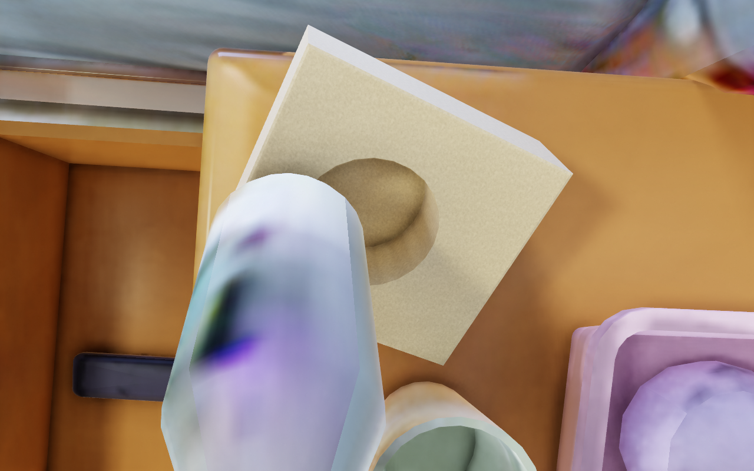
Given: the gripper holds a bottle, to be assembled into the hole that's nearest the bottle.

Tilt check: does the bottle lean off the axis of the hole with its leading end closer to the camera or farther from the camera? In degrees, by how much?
5° closer
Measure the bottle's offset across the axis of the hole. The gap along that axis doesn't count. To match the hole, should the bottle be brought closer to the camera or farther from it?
Farther
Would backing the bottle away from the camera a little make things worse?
No
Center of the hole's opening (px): [368, 225]
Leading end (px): [288, 232]
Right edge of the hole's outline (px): [439, 220]
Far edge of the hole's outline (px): [371, 285]
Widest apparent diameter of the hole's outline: 143 px
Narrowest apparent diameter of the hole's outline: 127 px
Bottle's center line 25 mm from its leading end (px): [286, 270]
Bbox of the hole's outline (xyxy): [296, 157, 438, 286]
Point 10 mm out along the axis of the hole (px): [370, 236]
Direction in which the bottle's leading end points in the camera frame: [-0.09, -0.54, 0.84]
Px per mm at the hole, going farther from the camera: 2.1
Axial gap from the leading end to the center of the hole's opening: 20.0 mm
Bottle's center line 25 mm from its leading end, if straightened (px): [286, 265]
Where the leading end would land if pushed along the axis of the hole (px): [289, 209]
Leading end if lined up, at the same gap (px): [373, 248]
